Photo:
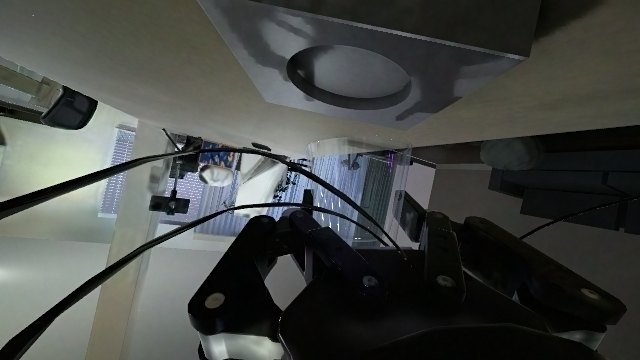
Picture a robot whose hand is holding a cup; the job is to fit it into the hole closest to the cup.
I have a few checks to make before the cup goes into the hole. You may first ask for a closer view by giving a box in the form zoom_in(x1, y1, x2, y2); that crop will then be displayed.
zoom_in(160, 0, 500, 340)
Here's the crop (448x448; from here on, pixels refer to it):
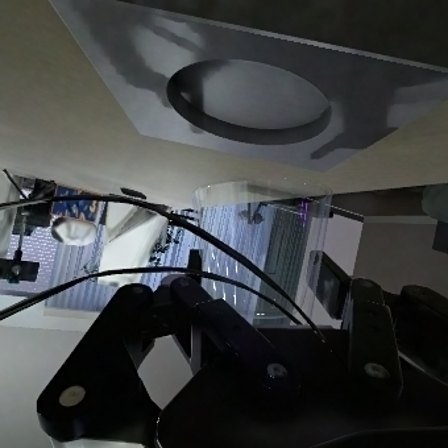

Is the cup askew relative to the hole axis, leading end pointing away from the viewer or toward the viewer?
away

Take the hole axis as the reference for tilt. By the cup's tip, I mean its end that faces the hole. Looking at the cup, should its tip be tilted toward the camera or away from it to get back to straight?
toward

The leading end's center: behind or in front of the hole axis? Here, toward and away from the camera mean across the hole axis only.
behind

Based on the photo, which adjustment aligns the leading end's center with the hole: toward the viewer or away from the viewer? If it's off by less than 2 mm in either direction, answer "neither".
toward

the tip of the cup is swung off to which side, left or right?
left

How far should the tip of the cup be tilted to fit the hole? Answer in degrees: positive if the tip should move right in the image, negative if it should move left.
+11°

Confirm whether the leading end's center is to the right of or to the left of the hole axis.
right

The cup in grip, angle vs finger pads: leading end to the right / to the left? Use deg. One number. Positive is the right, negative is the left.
+1

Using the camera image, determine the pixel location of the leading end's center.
[259, 196]

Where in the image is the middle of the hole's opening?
[245, 113]

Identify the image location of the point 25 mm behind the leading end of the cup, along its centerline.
[258, 240]

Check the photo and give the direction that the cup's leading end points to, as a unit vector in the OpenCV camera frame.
[0.02, -1.00, 0.07]

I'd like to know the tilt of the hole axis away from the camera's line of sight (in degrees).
65

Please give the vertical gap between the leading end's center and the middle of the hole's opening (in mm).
34.3

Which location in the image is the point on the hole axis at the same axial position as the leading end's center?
[231, 182]

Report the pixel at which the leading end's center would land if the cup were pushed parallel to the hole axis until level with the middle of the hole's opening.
[271, 136]

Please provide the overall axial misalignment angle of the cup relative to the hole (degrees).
11
